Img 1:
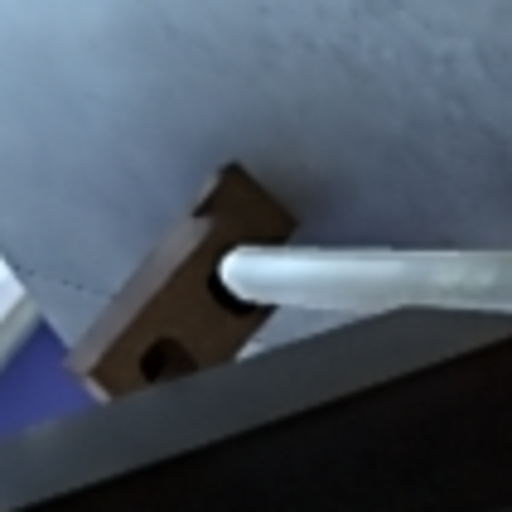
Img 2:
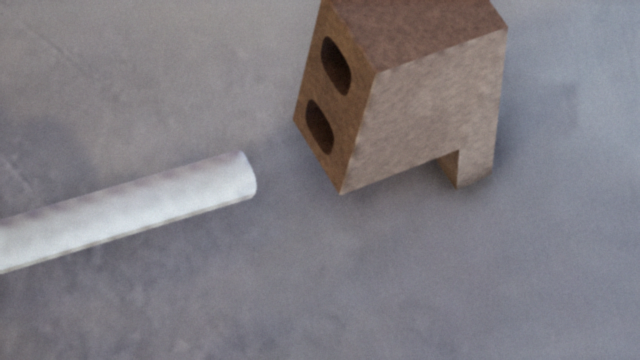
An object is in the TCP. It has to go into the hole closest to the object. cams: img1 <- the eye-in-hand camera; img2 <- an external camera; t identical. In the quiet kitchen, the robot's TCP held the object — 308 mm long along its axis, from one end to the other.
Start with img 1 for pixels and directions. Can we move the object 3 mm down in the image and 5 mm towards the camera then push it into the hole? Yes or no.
No. That move goes the wrong way. Tilt the object's rear end 6° towards the camera, pivoting on its leading end. Move the object 3 mm down in the image and 5 mm away from the camera. Then push it straight in.
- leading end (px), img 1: [243, 274]
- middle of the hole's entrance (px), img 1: [236, 287]
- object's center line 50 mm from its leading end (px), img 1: [355, 274]
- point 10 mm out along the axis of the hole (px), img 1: [250, 287]
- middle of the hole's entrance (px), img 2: [319, 127]
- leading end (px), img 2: [249, 172]
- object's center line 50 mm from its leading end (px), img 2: [38, 239]
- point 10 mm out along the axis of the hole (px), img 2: [282, 141]
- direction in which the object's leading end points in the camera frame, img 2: [0.91, -0.29, 0.29]
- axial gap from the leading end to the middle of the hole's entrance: 22 mm
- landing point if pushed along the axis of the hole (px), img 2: [331, 141]
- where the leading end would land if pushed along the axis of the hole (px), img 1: [215, 275]
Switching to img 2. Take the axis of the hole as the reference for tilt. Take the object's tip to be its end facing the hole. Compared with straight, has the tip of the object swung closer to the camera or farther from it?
closer
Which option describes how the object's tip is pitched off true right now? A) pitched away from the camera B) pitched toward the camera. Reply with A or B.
B
